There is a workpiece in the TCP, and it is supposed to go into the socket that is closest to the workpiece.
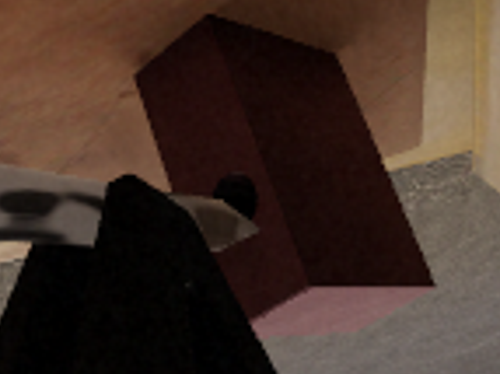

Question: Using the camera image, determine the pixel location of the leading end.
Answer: [256, 229]
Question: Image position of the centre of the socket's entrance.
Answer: [234, 202]
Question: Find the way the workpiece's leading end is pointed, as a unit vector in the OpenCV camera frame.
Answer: [0.43, 0.13, 0.89]
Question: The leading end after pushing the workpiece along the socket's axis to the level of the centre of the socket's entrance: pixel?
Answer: [266, 230]
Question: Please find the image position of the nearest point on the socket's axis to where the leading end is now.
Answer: [224, 201]
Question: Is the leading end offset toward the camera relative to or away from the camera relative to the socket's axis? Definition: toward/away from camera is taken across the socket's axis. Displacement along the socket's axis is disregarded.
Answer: toward
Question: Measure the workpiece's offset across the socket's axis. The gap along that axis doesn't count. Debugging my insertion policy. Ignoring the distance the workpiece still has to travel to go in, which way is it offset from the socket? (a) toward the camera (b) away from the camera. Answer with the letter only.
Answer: a
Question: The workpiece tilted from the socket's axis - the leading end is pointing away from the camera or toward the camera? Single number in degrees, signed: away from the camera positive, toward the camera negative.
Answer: 15
